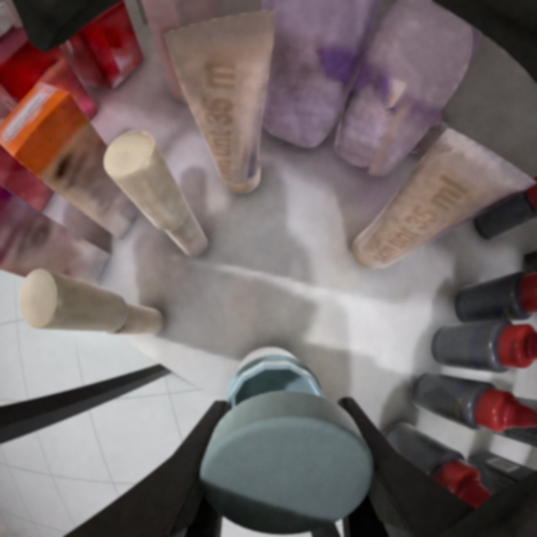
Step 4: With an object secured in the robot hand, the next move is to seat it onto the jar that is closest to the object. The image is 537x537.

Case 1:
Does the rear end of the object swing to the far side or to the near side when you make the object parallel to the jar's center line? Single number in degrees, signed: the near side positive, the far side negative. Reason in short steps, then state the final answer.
If it were straight, the object would be seen about 26° from end-on
It's seen about 37° from end-on
Its rear end leans 37 - 26 = 11° to the far side, so its leading end points to the near side
So: 11
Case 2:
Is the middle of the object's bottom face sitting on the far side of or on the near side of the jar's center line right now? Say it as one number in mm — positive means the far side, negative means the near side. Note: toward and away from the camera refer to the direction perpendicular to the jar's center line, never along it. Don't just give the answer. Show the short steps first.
Leading end at (285, 452), jar at (277, 411)
Gap along the axis ≈ 24.2 mm
Pushed straight on, it lands at (279, 425)
Its miss has a component of 13.9 px to the far side
Scale that way ≈ 2.5 px/mm
Offset = 13.9 / 2.5 = 5.6 mm
So: 5.6
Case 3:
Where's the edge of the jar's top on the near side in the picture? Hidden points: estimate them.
(266, 365)
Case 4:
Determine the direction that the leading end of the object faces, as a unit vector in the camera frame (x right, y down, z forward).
[0.02, 0.02, 1.00]
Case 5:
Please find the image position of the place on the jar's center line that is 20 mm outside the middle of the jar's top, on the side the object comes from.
(281, 430)
